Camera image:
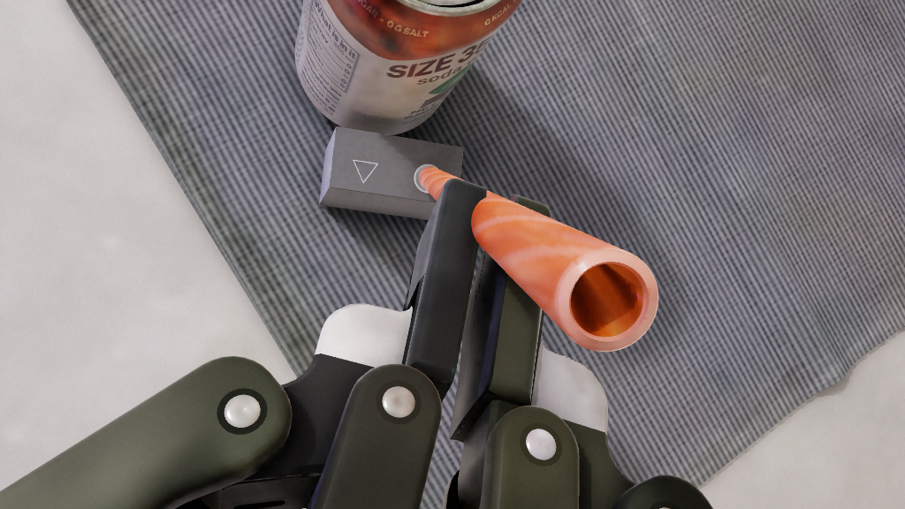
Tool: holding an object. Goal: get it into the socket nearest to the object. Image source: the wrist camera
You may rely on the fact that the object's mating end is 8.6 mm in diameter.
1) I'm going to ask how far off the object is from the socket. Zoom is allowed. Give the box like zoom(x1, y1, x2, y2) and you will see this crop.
zoom(380, 120, 480, 220)
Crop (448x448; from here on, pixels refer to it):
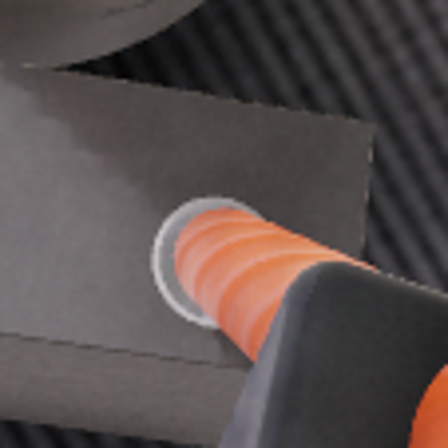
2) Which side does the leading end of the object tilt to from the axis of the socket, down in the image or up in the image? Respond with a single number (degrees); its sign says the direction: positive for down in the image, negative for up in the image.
-14
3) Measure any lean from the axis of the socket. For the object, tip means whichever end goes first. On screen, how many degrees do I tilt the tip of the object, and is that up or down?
14°, down
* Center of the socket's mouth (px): (217, 262)
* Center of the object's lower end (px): (224, 259)
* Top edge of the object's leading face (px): (225, 207)
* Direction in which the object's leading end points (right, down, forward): [-0.09, -0.14, 0.99]
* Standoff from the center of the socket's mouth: 2.0 mm
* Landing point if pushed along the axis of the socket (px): (219, 263)
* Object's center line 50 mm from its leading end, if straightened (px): (391, 119)
